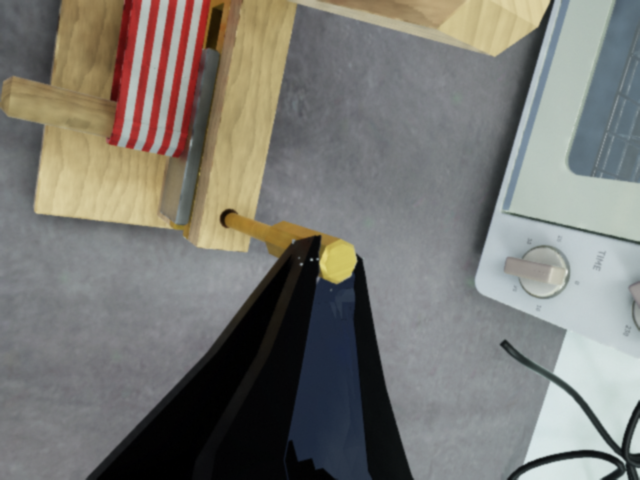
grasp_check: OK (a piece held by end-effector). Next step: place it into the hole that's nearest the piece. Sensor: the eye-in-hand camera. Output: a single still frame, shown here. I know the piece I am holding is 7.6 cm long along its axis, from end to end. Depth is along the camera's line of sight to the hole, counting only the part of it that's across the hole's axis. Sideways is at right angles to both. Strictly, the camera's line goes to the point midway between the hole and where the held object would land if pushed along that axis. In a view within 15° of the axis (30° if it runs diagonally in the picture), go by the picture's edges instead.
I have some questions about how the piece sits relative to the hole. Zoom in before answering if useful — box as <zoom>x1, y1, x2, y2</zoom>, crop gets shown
<zoom>170, 160, 270, 260</zoom>
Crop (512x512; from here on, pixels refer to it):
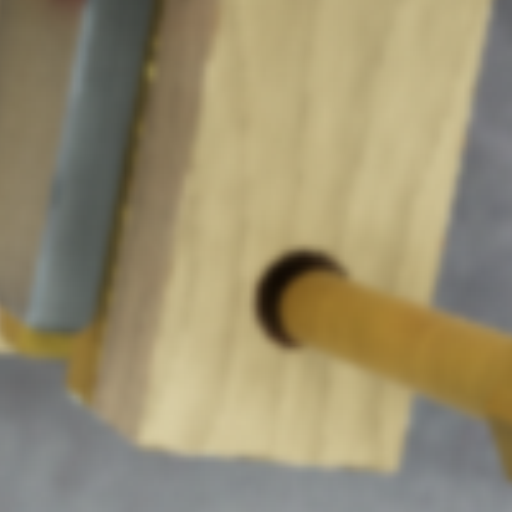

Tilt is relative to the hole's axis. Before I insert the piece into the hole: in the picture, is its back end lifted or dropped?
Lifted

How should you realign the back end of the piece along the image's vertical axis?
Tilt it down
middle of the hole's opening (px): (303, 300)
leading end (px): (310, 306)
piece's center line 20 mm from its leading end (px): (419, 348)
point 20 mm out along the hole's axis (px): (406, 356)
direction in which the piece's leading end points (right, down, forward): [-0.54, -0.18, 0.82]
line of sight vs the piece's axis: 24 degrees
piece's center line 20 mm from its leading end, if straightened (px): (414, 363)
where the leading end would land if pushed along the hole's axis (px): (304, 303)
